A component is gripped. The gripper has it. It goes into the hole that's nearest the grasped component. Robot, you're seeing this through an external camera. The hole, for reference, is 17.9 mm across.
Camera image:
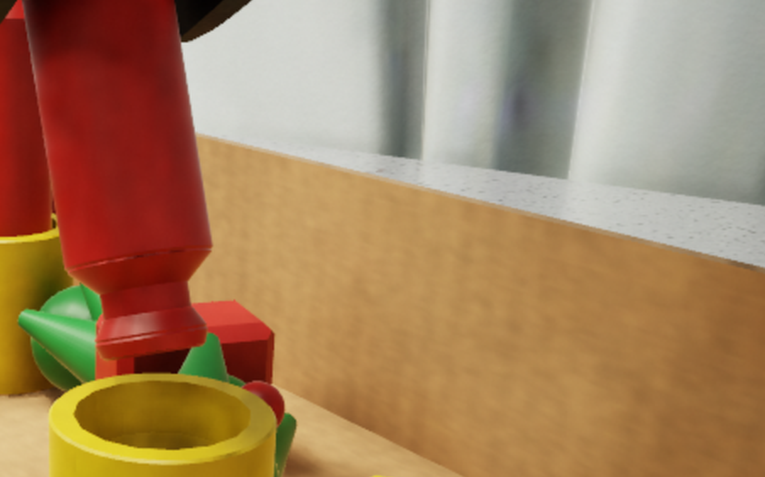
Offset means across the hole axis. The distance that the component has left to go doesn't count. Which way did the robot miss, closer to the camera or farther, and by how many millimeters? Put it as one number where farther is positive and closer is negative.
+4 mm
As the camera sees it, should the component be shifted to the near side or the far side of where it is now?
the near side
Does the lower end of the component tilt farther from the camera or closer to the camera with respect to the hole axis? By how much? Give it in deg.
Closer, 19°
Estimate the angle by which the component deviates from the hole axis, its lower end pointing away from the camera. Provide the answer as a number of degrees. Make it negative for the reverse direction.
-19
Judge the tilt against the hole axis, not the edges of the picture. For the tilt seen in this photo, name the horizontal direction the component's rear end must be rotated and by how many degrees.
Right, 10°
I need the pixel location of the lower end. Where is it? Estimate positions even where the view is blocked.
(154, 353)
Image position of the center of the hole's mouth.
(162, 412)
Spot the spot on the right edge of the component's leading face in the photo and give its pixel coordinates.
(210, 344)
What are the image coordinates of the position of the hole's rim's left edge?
(74, 410)
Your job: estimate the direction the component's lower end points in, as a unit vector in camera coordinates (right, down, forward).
[0.16, 0.99, 0.02]
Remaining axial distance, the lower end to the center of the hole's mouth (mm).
5 mm
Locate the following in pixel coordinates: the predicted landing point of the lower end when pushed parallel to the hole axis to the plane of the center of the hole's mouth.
(153, 399)
